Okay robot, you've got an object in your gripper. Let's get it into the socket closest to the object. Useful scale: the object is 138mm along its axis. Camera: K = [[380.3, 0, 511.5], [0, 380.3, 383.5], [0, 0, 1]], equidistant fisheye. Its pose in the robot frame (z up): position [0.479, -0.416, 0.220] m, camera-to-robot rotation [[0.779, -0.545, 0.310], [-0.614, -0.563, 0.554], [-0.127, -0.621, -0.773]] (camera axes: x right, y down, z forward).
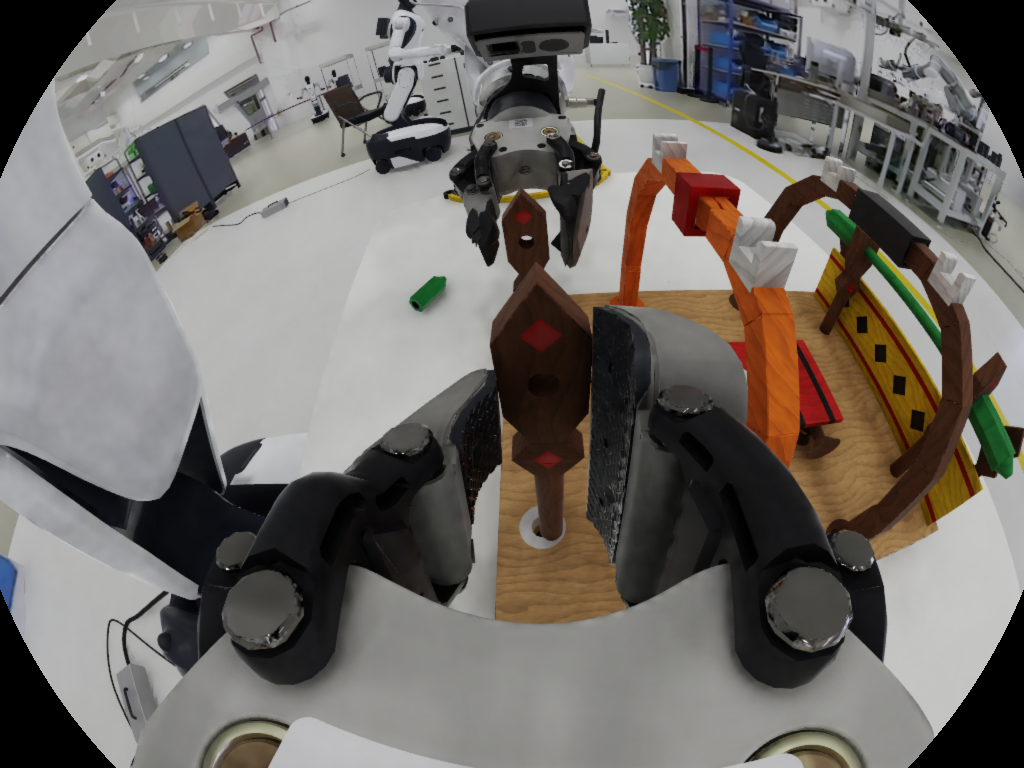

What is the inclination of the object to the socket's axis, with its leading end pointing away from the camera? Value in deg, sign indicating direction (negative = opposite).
-6
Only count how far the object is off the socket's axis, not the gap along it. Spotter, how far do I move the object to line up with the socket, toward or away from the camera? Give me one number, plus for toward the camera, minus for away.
-6 mm
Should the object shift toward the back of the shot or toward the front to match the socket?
Toward the back
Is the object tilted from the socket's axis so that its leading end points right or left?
left
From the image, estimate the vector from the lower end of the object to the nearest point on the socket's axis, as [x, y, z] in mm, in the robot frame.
[-0.1, 7.5, 0.0]
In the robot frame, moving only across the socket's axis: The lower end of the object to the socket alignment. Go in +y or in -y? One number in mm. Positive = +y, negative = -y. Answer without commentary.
+7
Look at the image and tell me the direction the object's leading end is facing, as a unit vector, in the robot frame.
[-0.09, -0.07, -0.99]
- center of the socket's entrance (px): (542, 526)
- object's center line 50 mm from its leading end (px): (549, 483)
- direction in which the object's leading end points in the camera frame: [0.10, 0.71, 0.70]
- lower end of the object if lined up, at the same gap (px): (541, 522)
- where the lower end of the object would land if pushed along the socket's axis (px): (552, 536)
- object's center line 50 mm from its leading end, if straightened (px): (546, 496)
